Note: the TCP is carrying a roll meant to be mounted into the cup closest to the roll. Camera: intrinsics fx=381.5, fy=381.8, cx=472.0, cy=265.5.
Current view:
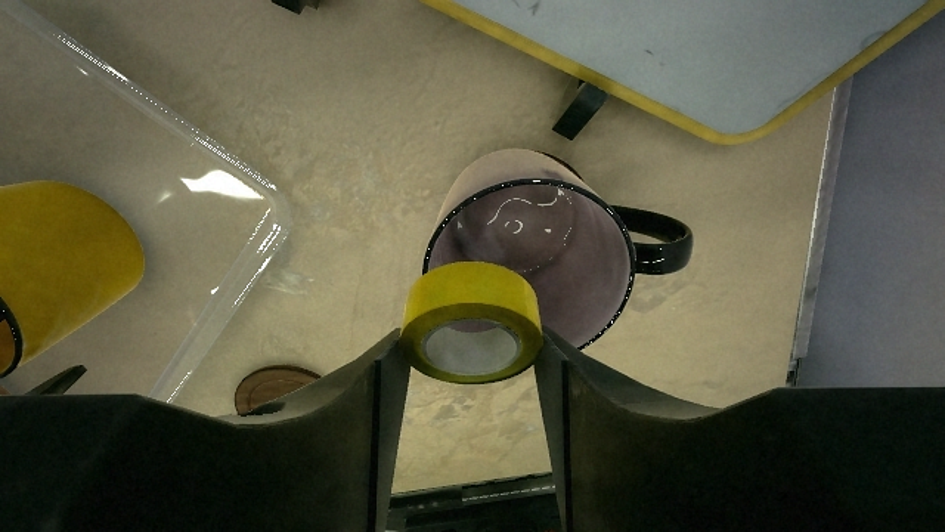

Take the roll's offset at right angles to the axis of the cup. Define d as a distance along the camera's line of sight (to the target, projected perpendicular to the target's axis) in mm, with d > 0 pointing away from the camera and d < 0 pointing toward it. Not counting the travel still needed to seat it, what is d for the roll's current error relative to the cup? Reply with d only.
-6.8
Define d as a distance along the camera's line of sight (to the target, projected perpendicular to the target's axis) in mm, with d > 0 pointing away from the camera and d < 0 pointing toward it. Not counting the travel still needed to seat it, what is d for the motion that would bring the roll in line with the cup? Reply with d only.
6.8
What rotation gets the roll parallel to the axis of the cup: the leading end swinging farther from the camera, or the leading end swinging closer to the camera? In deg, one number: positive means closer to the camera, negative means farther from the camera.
-17
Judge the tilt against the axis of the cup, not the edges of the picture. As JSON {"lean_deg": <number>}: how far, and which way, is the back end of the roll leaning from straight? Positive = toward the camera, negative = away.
{"lean_deg": -17}
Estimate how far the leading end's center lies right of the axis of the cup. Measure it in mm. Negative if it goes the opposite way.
-23.0
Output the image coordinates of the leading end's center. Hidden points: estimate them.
[471, 308]
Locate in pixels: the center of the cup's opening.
[527, 281]
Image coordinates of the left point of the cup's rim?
[429, 292]
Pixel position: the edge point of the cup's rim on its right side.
[629, 270]
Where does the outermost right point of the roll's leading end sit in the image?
[537, 302]
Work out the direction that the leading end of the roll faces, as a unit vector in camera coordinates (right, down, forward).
[0.00, -0.70, 0.72]
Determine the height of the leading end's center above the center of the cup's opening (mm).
26.5
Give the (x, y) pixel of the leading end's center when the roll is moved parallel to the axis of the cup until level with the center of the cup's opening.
[472, 273]
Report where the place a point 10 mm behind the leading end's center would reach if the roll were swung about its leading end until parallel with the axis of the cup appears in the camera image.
[471, 324]
